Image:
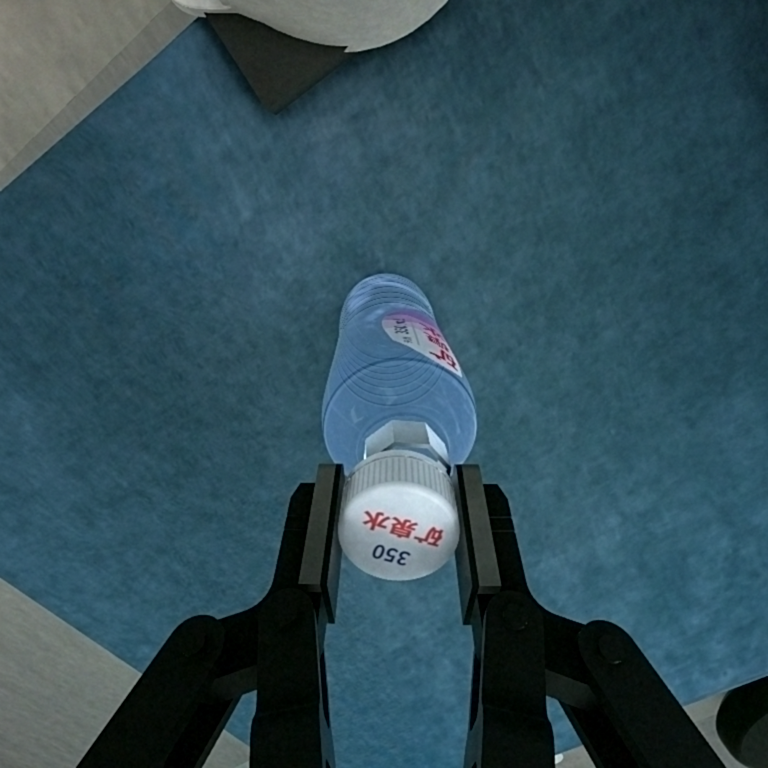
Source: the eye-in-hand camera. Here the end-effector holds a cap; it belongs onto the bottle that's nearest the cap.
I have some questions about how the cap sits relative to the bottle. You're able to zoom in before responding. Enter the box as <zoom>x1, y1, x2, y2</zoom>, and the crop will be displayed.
<zoom>330, 400, 520, 590</zoom>
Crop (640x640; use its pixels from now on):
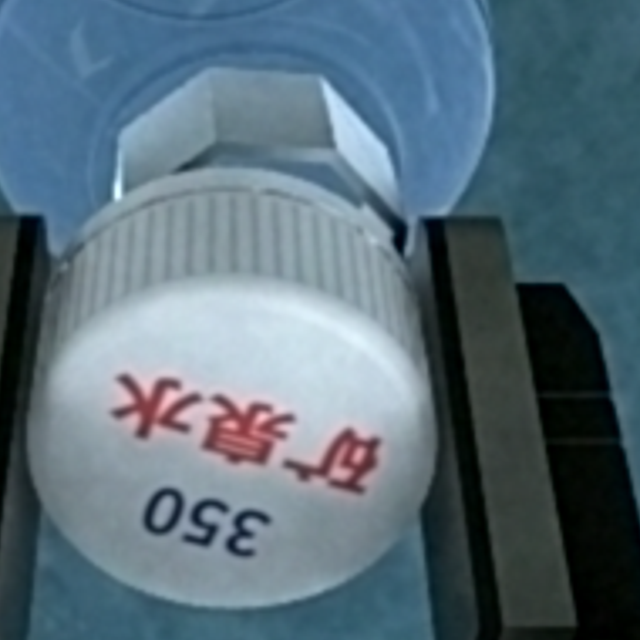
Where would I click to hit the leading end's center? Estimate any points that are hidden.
[230, 327]
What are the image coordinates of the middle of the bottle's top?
[258, 268]
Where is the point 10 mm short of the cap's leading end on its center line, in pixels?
[230, 402]
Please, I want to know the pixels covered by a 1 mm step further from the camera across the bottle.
9.2
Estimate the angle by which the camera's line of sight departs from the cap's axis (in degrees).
37
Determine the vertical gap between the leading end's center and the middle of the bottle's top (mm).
3.8
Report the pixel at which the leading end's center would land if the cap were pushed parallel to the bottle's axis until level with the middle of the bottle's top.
[227, 300]
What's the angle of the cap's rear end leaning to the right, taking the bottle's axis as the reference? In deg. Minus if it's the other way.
-3
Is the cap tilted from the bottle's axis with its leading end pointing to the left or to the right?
right
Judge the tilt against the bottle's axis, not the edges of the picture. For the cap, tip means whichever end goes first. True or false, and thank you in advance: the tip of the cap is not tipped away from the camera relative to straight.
False
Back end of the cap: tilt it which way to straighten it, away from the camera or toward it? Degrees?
Away from the camera, 2°
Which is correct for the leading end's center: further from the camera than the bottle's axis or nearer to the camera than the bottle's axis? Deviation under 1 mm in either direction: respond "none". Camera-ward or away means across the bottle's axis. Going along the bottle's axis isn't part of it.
further
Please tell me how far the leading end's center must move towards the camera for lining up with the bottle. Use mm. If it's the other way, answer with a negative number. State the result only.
3.1
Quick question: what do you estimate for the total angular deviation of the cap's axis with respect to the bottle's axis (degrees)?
3
